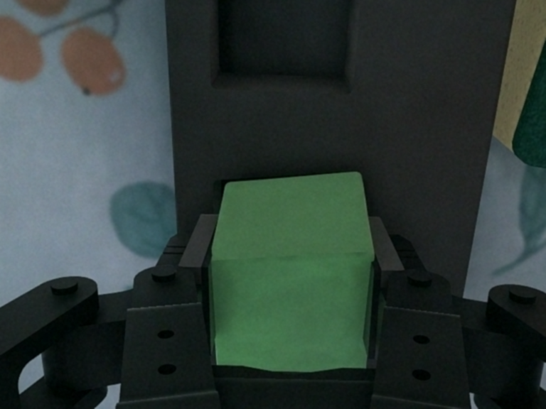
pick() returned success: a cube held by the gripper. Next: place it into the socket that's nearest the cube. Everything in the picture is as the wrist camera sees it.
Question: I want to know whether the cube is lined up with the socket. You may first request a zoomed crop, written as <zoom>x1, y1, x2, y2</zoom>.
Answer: <zoom>140, 70, 470, 400</zoom>
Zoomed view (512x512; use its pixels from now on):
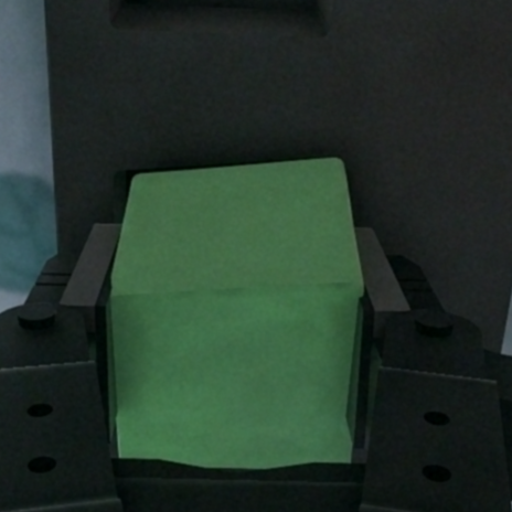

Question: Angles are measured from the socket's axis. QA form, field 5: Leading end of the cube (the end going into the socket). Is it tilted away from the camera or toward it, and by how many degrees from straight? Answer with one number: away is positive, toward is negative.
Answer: -6°

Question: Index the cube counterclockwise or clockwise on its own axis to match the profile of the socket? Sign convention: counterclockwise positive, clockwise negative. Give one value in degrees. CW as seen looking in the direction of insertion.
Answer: -1

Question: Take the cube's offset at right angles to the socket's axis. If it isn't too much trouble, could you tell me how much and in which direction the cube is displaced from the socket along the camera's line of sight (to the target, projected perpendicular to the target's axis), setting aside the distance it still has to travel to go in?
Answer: 2.5 mm toward the camera

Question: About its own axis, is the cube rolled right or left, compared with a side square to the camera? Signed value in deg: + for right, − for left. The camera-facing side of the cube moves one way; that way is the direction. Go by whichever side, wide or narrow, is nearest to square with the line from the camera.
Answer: +1

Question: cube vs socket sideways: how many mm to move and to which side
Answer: 4.0 mm, left

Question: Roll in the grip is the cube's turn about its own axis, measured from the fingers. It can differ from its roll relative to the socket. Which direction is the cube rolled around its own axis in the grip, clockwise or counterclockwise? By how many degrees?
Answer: 1 degree counterclockwise

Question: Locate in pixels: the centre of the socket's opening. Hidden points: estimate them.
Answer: (215, 250)

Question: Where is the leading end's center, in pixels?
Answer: (236, 245)

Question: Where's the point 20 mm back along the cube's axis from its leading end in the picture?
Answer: (237, 308)

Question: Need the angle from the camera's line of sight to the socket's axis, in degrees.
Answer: 26

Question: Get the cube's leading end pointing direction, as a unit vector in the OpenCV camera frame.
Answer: [0.02, -0.49, 0.87]

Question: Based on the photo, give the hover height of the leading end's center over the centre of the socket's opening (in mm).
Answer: 3.1

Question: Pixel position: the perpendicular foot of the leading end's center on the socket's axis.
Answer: (215, 257)

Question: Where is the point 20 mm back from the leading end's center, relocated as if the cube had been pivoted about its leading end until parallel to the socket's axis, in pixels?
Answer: (238, 298)

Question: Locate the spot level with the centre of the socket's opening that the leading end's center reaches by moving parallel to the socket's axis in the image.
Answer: (236, 238)
